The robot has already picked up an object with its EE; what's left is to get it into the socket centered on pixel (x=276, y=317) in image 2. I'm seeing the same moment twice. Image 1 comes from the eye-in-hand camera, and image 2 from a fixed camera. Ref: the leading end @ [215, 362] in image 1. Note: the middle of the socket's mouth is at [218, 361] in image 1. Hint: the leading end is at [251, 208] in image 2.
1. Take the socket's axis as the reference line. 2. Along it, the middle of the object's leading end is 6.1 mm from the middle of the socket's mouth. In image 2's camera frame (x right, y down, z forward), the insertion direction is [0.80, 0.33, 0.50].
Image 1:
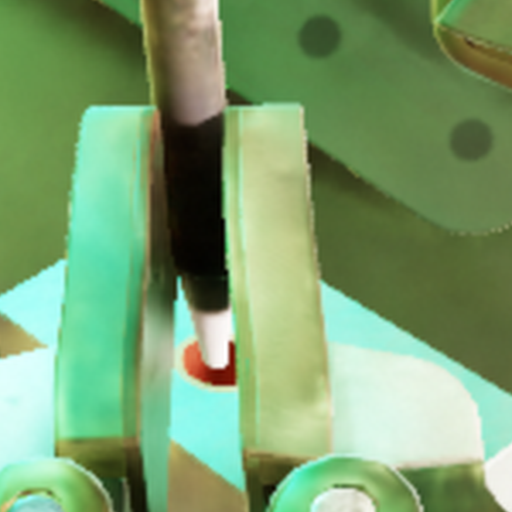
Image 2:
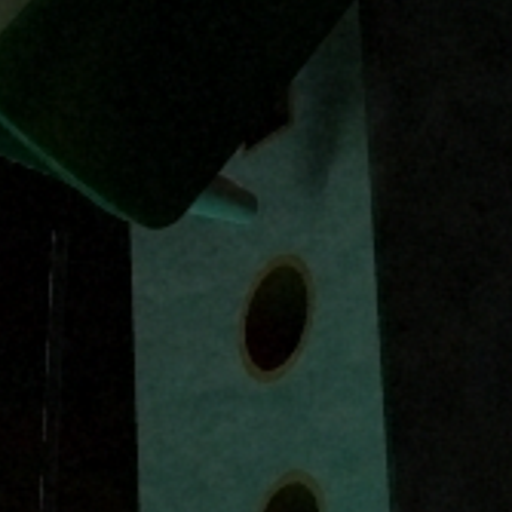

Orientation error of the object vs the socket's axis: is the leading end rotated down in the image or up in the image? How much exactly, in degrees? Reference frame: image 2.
1° up
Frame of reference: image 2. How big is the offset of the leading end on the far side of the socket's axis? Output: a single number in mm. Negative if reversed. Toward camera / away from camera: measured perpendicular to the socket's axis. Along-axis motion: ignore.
0
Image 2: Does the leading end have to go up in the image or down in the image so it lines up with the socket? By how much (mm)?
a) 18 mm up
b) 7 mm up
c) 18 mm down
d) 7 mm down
d
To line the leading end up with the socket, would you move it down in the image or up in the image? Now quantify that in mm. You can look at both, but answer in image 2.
7 mm down
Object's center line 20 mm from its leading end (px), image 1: [199, 203]
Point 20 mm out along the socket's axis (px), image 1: [201, 212]
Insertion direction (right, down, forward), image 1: [0.14, 0.76, 0.63]
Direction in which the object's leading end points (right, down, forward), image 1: [0.13, 0.77, 0.62]
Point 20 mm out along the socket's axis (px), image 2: [73, 234]
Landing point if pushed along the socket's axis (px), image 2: [311, 234]
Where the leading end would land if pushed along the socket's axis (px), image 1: [220, 405]
